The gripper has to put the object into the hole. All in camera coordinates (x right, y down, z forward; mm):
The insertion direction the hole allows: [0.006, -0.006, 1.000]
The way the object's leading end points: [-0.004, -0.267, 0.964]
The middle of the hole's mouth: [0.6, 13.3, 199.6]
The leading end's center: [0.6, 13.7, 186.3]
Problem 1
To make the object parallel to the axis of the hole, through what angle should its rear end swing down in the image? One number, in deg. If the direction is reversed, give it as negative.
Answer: -15.1
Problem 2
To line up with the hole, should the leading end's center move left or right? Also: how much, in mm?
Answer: 0 mm
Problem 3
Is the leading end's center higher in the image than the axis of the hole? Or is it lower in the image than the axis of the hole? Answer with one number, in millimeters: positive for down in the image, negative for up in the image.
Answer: 0
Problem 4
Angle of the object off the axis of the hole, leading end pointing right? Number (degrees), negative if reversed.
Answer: -0.6
